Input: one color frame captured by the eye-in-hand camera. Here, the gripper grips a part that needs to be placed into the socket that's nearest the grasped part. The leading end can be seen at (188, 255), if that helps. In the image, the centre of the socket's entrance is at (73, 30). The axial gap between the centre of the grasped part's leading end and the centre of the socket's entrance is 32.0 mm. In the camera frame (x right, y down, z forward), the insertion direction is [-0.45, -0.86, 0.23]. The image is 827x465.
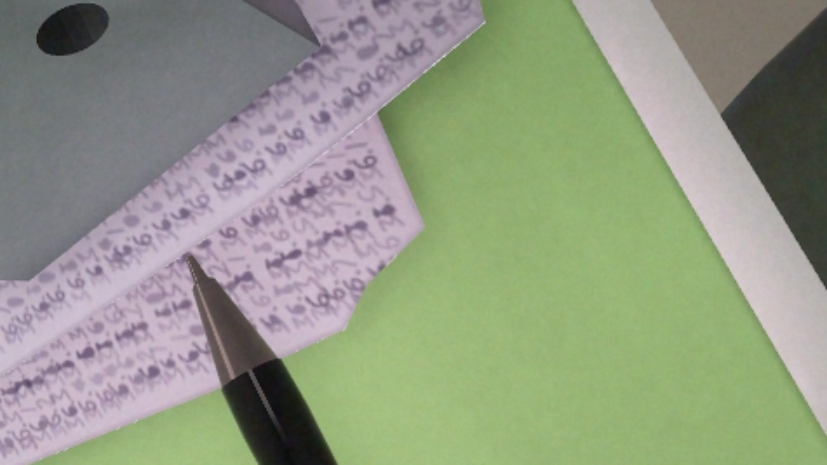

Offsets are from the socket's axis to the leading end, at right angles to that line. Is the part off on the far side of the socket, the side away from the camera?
Yes

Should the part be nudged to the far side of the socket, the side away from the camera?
No

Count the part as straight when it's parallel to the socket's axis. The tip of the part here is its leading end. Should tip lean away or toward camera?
away

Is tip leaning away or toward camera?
toward

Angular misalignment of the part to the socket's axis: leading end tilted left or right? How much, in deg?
Left, 1°
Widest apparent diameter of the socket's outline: 77 px
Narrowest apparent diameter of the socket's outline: 47 px
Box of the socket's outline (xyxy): [36, 2, 109, 55]
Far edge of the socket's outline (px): (83, 50)
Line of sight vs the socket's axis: 55°
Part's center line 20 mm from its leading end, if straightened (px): (264, 406)
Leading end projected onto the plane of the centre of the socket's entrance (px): (79, 38)
